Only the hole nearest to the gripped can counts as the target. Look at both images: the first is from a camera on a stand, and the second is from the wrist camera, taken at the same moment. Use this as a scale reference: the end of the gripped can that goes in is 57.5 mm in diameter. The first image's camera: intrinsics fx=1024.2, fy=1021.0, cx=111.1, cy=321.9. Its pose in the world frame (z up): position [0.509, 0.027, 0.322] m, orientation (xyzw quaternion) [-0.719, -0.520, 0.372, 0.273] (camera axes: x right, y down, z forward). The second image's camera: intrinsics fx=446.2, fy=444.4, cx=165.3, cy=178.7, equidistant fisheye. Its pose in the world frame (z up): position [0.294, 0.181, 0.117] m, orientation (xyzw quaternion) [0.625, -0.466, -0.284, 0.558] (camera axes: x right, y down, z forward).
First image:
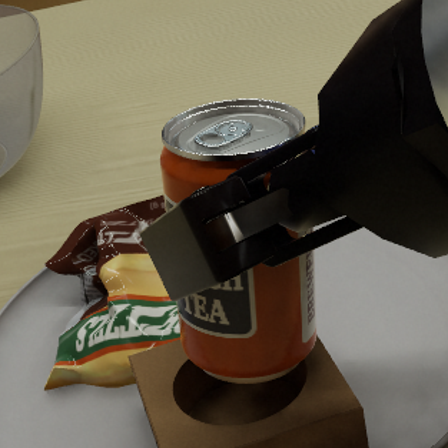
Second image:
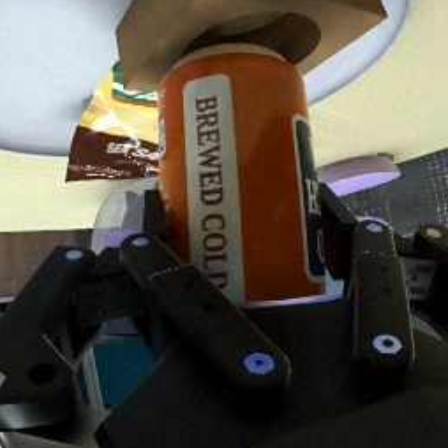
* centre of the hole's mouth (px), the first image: [238, 378]
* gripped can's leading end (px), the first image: [249, 352]
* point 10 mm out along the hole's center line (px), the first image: [234, 360]
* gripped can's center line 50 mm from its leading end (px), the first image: [242, 252]
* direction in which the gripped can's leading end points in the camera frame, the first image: [0.13, 0.83, 0.54]
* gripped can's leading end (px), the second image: [229, 72]
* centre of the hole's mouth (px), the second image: [251, 52]
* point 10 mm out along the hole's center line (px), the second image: [257, 74]
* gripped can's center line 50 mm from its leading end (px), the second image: [239, 195]
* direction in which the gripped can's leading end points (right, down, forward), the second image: [-0.03, -0.97, 0.24]
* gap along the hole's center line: 6 mm
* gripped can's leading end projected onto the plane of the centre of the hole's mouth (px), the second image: [225, 58]
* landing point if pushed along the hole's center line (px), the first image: [252, 363]
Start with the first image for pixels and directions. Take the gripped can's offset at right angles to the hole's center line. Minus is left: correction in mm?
-7 mm
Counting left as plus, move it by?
7 mm
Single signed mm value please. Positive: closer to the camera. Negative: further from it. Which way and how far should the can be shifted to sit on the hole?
8
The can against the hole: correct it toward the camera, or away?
toward the camera
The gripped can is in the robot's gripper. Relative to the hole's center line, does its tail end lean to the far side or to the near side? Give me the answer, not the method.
far side
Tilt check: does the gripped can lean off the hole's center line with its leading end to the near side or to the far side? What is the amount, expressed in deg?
near side, 3°
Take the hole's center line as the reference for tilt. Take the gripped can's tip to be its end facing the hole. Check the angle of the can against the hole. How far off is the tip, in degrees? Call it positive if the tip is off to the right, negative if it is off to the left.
-7°
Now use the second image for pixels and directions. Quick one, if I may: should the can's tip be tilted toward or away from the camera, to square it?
Toward
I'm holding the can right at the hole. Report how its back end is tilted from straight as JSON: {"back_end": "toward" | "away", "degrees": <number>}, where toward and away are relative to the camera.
{"back_end": "toward", "degrees": 3}
